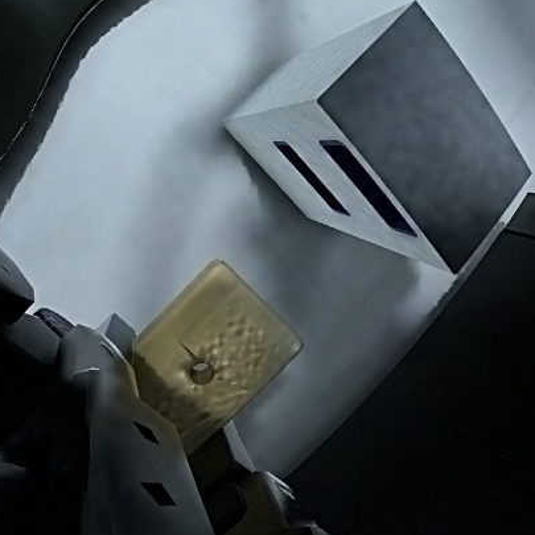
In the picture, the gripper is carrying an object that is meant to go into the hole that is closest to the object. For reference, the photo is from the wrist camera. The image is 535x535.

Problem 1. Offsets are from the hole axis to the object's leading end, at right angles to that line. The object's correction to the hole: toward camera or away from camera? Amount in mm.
Away from camera, 4.9 mm.
